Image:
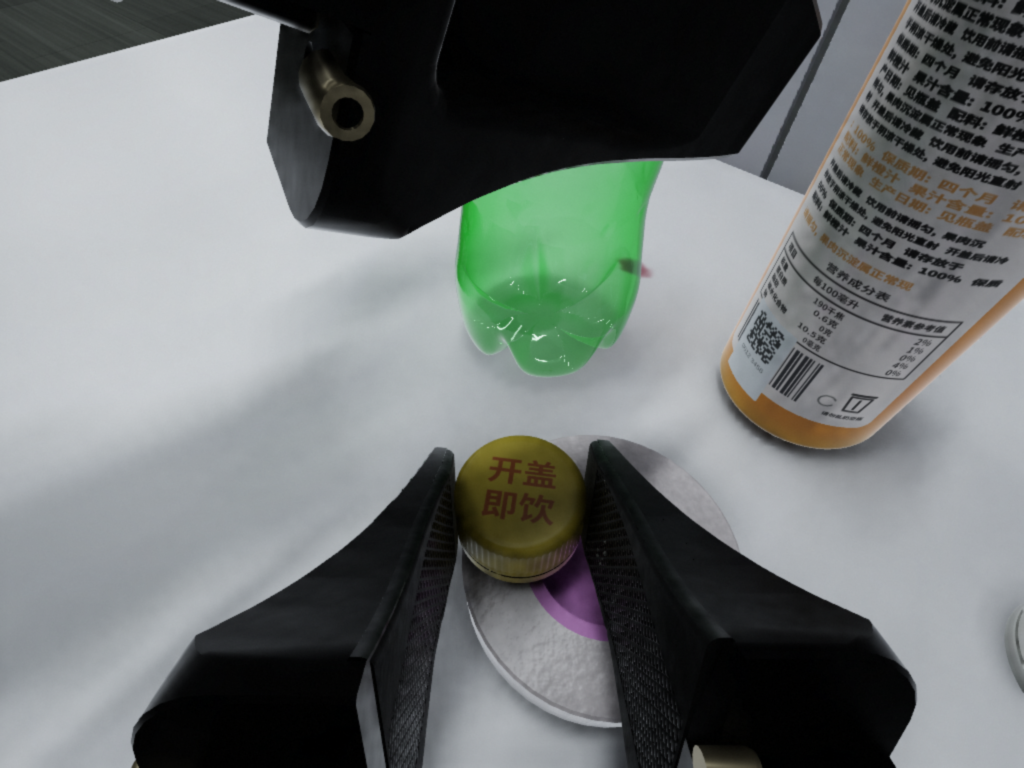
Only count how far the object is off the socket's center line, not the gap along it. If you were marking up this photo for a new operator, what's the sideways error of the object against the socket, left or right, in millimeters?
Left, 22 mm
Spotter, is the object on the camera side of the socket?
No
